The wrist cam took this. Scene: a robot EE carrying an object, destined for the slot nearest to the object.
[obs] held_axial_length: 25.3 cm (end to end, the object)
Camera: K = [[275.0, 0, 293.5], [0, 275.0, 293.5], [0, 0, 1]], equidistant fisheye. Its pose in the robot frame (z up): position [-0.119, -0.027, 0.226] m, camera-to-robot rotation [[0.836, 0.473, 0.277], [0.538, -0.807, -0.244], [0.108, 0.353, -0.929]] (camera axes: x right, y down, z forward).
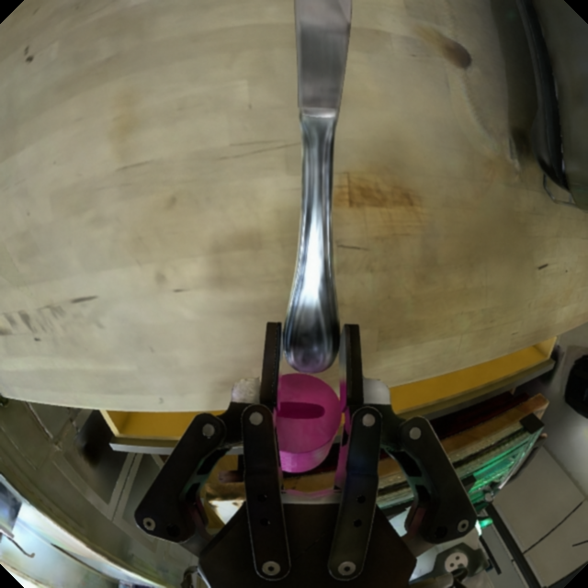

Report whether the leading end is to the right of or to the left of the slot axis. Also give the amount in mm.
6 mm right
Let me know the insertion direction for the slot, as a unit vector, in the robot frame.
[0.53, -0.77, -0.35]
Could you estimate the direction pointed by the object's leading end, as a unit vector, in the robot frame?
[0.54, -0.83, -0.12]
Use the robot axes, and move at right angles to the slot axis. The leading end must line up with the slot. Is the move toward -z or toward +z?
+z
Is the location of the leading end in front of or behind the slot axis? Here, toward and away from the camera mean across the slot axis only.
behind
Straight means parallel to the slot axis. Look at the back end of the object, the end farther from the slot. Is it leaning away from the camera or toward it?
Away
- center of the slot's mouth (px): (296, 410)
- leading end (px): (309, 372)
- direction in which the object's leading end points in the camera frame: [-0.01, 0.89, 0.46]
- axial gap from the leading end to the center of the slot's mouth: 21 mm
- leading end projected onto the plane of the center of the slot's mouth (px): (307, 390)
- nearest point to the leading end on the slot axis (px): (297, 393)
